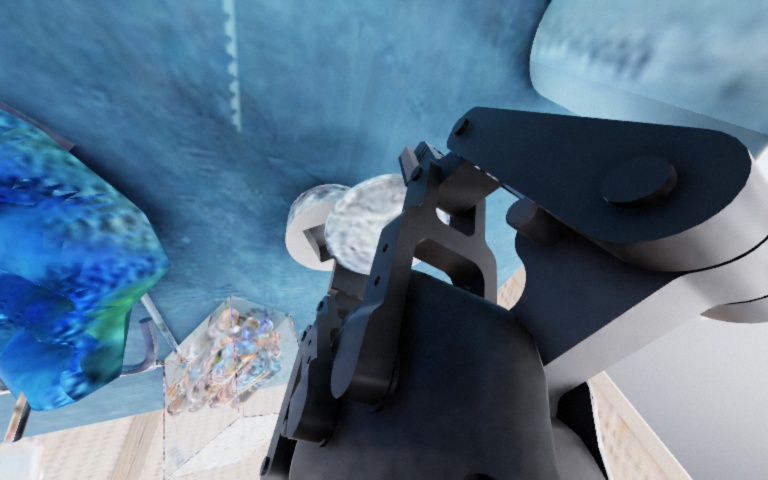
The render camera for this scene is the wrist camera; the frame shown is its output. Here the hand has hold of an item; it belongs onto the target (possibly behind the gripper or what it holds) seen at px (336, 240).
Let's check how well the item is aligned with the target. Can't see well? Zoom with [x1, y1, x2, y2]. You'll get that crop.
[240, 0, 550, 310]
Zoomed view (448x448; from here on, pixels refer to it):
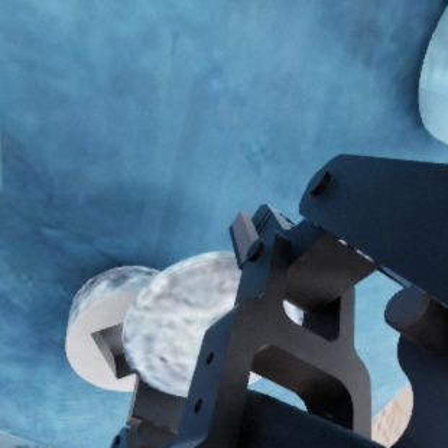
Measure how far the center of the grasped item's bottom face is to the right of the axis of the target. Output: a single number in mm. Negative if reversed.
+30
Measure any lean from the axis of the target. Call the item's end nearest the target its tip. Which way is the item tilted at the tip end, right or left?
Right
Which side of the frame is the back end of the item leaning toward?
Left
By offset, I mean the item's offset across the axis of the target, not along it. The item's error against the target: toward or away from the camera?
Toward
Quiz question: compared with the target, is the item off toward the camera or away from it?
Toward it
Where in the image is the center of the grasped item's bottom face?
[214, 331]
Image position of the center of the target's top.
[138, 346]
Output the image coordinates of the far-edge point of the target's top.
[156, 387]
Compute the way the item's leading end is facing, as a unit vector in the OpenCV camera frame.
[-0.22, -0.68, 0.70]
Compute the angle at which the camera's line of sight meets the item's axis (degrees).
44
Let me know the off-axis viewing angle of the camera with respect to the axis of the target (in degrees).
43
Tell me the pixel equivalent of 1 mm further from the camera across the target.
1.6
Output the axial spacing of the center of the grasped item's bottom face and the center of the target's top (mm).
26
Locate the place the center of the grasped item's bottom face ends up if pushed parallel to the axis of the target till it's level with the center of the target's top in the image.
[194, 291]
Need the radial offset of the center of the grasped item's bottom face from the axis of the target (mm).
36
